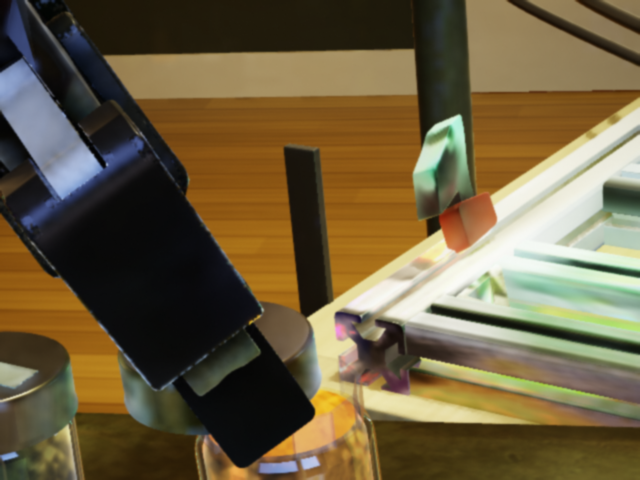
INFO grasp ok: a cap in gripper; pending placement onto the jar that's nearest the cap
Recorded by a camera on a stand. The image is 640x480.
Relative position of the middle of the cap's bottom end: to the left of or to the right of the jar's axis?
Left
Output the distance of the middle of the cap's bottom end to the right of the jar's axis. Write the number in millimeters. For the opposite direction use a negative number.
-12.6
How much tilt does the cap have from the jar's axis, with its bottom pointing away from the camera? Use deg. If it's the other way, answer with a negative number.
1
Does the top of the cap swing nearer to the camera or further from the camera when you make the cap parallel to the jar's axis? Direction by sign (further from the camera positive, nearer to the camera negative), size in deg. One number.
1
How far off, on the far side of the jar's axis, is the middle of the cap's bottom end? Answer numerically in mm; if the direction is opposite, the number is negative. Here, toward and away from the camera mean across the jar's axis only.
-5.0
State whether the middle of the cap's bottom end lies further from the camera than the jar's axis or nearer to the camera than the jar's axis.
Nearer
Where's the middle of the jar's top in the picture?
[277, 387]
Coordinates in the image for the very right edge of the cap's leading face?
[322, 376]
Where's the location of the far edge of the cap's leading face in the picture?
[220, 345]
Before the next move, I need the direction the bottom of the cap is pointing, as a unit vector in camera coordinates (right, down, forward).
[0.09, 0.92, 0.38]
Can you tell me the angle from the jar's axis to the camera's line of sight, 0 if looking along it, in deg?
65°
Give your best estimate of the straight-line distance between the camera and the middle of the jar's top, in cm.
44.2 cm
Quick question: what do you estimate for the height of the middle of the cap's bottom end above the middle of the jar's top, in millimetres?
3.9 mm
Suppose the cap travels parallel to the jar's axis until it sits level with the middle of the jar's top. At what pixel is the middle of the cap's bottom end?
[225, 403]
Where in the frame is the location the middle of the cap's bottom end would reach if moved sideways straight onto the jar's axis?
[276, 373]
